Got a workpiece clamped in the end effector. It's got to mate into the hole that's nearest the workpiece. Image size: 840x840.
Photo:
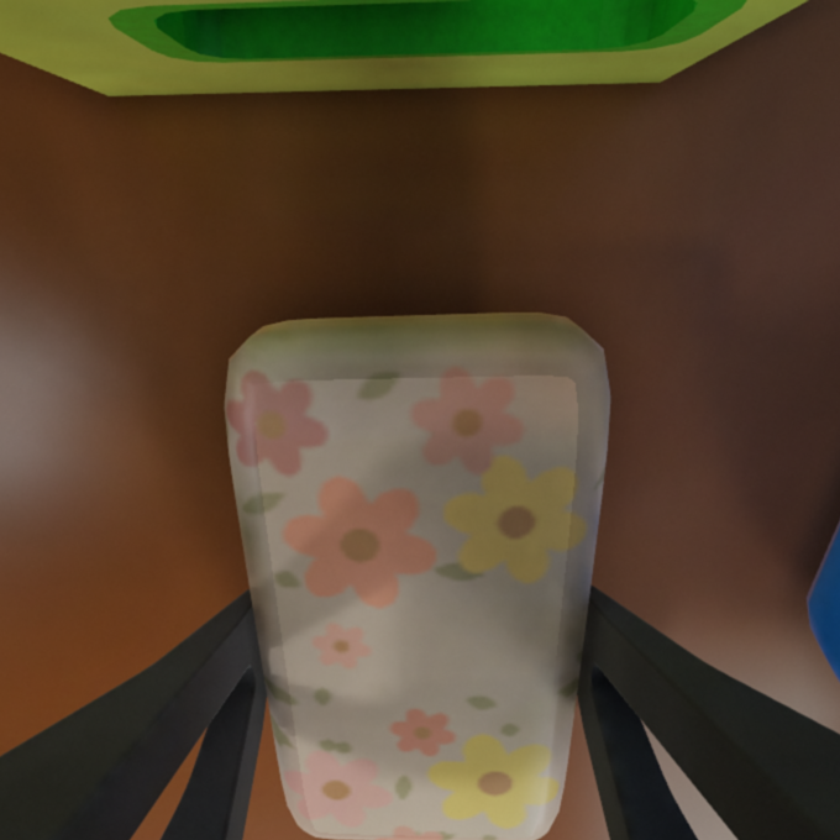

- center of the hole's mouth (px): [418, 31]
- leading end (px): [410, 319]
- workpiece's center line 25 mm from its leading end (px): [413, 473]
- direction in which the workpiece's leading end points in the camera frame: [-0.05, -0.90, -0.43]
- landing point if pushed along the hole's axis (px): [414, 42]
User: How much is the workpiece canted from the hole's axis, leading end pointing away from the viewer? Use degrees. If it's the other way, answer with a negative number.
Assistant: -1
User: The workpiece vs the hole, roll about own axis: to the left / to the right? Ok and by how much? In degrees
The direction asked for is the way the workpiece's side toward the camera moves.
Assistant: right, 1 deg
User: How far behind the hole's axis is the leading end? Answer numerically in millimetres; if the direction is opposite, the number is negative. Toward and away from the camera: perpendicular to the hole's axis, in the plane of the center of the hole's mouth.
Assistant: 4.9
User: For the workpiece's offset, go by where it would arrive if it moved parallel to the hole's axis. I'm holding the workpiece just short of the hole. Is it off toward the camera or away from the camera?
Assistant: It's off away from the camera.
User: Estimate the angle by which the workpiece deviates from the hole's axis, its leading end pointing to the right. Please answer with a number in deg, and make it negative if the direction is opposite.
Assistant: -2
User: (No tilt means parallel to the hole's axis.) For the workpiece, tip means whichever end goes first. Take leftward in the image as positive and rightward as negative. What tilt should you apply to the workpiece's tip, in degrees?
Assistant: -2°
